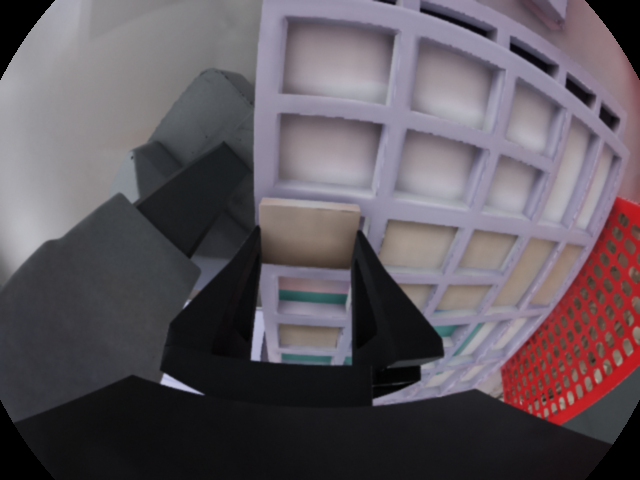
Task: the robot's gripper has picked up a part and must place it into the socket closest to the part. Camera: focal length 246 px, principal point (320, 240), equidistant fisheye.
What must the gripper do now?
Swing the part's rear end 3° further from the camera, pivoting on its leading end. Move the part 7.1 mm to the right and 10.7 mm further from the camera. Then guide it straight in.
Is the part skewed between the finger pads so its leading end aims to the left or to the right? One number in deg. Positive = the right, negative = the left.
1
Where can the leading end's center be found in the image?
(308, 230)
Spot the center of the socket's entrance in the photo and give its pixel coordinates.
(319, 242)
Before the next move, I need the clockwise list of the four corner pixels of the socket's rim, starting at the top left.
(273, 209), (371, 217), (359, 271), (274, 265)
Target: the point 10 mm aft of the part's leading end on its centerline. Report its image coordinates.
(307, 239)
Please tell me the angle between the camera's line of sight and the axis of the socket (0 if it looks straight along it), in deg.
34°
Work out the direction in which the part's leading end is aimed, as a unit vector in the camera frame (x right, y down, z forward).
[-0.01, -0.51, 0.86]
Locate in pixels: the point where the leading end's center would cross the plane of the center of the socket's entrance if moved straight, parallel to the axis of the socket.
(308, 227)
